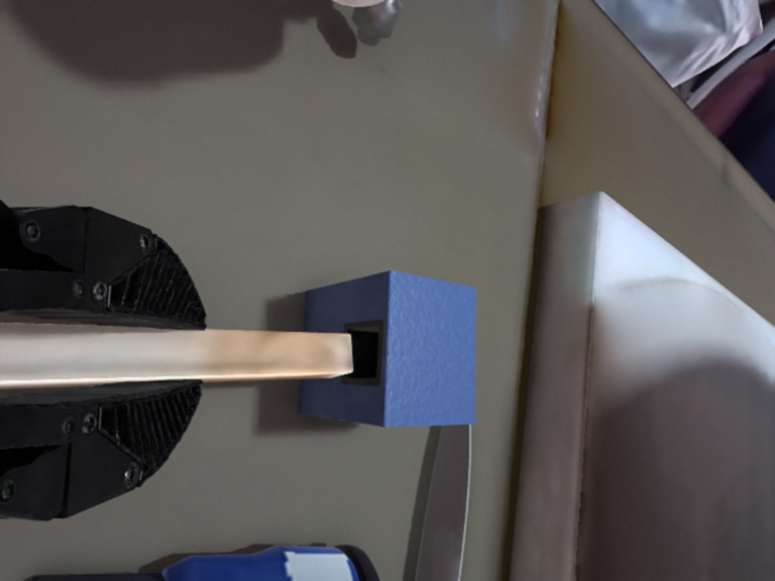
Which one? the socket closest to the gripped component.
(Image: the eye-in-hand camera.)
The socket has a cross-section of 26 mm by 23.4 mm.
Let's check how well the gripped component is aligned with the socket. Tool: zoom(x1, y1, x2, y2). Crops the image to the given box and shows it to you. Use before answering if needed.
zoom(190, 250, 420, 480)
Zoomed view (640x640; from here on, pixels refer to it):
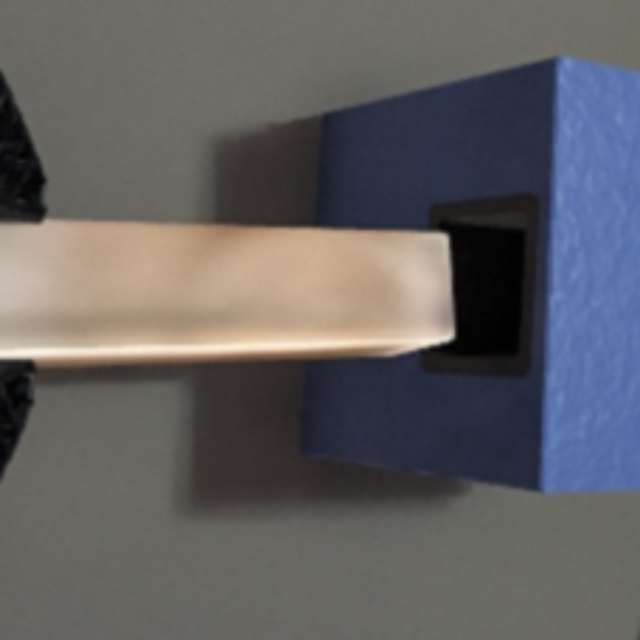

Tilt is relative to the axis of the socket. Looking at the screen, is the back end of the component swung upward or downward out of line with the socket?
downward

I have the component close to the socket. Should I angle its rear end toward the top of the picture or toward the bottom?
Top
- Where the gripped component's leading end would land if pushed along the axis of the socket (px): (454, 297)
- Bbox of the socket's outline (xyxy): [430, 210, 526, 359]
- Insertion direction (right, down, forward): [0.79, 0.14, 0.60]

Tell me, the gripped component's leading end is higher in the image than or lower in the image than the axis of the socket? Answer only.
Lower

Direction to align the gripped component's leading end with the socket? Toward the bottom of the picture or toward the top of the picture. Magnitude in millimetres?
2.2 mm up

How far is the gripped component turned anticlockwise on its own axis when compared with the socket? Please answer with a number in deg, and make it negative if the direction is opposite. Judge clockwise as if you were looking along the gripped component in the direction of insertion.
9
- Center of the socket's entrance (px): (477, 285)

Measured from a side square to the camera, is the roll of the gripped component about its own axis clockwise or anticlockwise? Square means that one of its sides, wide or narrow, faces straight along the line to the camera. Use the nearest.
Anticlockwise

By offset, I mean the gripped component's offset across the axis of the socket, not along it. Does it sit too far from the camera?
Yes.

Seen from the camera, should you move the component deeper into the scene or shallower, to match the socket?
Shallower
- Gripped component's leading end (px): (422, 295)
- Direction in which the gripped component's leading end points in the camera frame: [0.79, 0.08, 0.61]
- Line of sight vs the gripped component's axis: 57 deg
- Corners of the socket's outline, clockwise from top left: (437, 220), (526, 210), (521, 359), (430, 356)
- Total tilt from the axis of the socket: 3 deg
